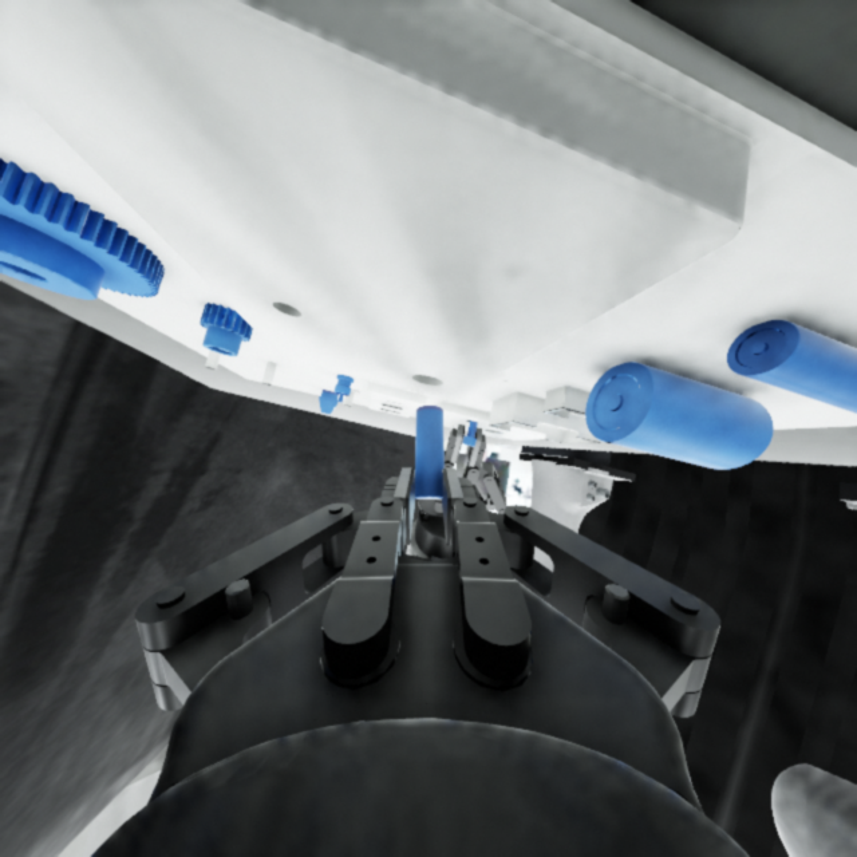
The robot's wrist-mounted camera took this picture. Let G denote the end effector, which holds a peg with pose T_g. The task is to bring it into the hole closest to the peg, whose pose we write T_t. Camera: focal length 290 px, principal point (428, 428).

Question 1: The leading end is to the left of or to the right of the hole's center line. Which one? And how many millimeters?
Right, 4.4 mm

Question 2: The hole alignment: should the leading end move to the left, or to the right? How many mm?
Left, 4.4 mm

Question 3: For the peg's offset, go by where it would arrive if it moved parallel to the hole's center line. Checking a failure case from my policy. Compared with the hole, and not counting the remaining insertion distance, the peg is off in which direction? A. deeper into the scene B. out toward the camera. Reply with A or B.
A

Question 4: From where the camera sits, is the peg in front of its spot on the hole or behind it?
behind

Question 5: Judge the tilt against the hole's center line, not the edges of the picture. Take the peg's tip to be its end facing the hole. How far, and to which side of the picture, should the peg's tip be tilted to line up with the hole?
11° to the right

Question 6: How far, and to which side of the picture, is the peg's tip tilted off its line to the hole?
11° to the left

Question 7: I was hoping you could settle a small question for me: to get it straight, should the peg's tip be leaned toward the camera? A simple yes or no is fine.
Yes

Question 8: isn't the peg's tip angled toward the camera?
no
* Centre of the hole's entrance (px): (427, 380)
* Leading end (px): (429, 410)
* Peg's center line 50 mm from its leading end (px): (429, 497)
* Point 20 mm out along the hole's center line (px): (419, 417)
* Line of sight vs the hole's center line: 75°
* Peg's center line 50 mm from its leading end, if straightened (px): (412, 495)
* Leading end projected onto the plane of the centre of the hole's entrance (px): (433, 390)
